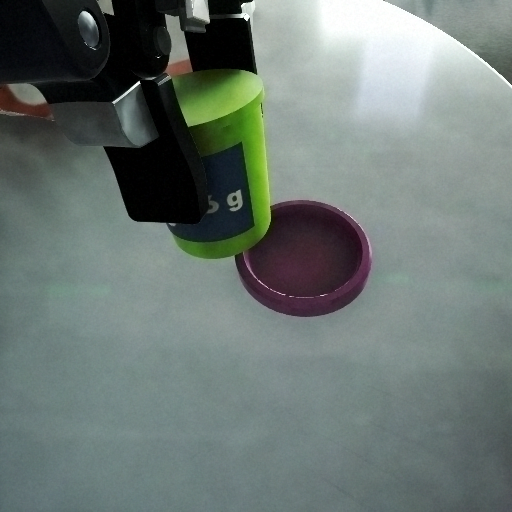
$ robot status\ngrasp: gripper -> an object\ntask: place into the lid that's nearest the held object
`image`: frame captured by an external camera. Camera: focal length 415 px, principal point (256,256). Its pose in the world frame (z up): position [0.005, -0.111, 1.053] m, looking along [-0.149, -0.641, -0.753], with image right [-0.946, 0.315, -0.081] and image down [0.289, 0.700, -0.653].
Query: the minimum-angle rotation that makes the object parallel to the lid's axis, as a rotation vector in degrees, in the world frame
[-10, -2, 0]
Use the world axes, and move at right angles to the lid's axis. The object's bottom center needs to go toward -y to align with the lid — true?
no
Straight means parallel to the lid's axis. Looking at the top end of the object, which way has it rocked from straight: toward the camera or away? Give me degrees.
Away from the camera, 9°
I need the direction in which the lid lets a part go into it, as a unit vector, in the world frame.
[0.00, 0.00, -1.00]
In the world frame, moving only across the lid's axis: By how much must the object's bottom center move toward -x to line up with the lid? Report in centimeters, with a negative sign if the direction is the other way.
2.42
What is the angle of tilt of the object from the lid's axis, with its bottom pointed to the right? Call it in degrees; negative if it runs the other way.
4
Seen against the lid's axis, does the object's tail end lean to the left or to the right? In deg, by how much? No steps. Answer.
4° left
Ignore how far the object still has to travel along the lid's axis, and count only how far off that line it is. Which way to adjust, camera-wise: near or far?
Near.
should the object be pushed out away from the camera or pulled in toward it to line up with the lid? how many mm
pulled in toward the camera, 9.4 mm
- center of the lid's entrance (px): (302,246)
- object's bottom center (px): (222,225)
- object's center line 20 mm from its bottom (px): (209,177)
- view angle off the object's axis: 56°
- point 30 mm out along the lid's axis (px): (302,179)
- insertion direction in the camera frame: [0.08, 0.65, 0.75]
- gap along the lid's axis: 0.49 cm
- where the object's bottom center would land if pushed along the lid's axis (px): (224,235)
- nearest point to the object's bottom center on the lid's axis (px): (302,236)
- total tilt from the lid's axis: 10°
